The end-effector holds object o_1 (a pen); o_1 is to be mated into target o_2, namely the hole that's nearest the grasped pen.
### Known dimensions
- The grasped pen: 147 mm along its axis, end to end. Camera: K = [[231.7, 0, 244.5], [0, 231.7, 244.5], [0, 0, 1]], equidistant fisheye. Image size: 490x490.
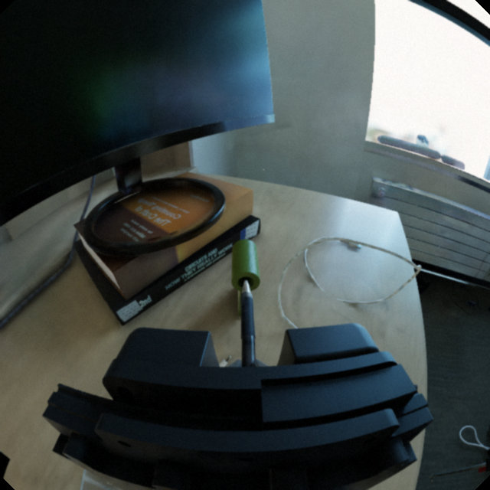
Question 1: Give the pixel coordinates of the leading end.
[245, 281]

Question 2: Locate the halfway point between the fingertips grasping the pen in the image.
[246, 364]

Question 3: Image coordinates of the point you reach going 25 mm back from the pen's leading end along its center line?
[246, 303]

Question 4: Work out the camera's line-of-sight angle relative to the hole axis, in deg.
46.6

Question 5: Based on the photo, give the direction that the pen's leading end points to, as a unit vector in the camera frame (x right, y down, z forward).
[-0.01, -0.63, 0.77]

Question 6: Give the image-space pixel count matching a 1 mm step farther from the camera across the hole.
0.7

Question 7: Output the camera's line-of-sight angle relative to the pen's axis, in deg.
48.2

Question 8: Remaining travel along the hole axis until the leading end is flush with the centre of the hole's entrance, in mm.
7.8 mm

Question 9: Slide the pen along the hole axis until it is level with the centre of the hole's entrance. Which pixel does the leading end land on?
[245, 275]

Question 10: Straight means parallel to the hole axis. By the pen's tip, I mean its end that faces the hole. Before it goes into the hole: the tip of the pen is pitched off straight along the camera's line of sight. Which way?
Toward the lens

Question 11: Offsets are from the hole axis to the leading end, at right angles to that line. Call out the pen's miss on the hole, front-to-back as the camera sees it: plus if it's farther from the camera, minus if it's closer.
-9.9 mm

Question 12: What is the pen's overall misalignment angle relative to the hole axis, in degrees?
2.1
